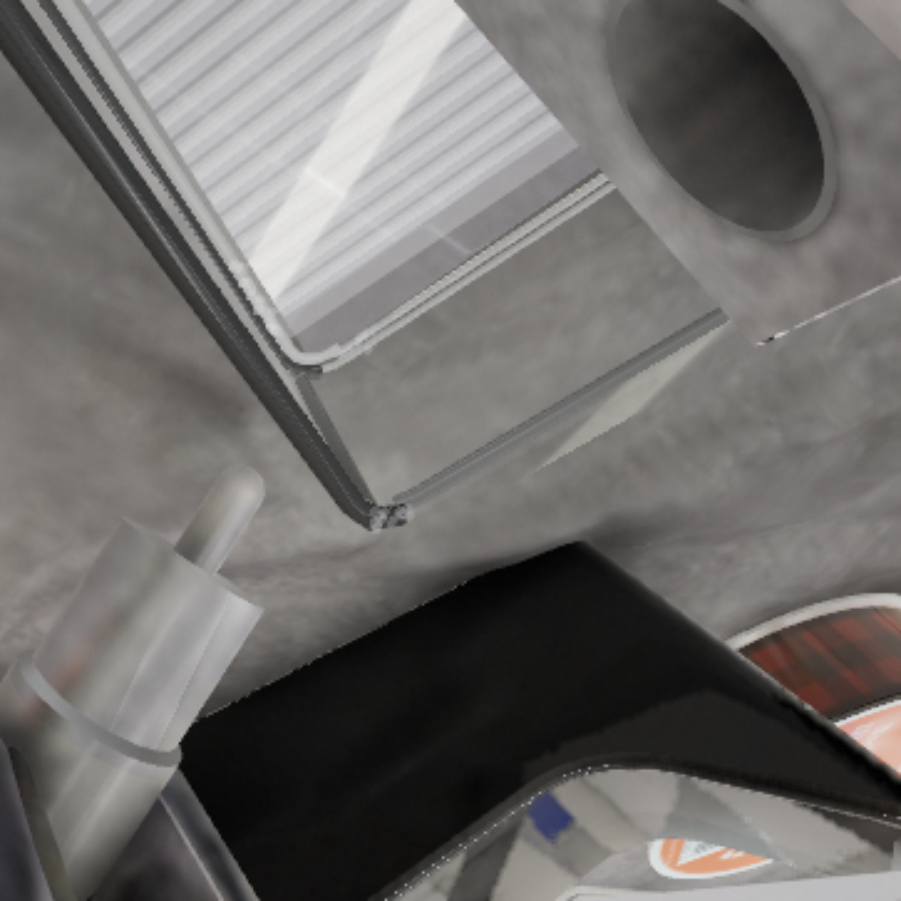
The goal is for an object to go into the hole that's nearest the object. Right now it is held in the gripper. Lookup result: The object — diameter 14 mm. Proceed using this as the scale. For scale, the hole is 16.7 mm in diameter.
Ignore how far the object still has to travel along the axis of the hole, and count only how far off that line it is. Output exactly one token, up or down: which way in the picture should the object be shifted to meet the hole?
up
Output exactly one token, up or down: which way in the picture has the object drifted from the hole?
down
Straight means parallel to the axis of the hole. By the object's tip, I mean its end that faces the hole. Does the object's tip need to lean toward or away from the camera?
It needs to lean toward the camera.
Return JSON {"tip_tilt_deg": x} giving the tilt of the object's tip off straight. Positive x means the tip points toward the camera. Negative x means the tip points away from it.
{"tip_tilt_deg": -18}
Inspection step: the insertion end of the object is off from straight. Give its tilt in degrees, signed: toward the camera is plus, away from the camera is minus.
-18°
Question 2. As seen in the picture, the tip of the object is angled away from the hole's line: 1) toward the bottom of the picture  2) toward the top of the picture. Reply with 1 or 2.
2
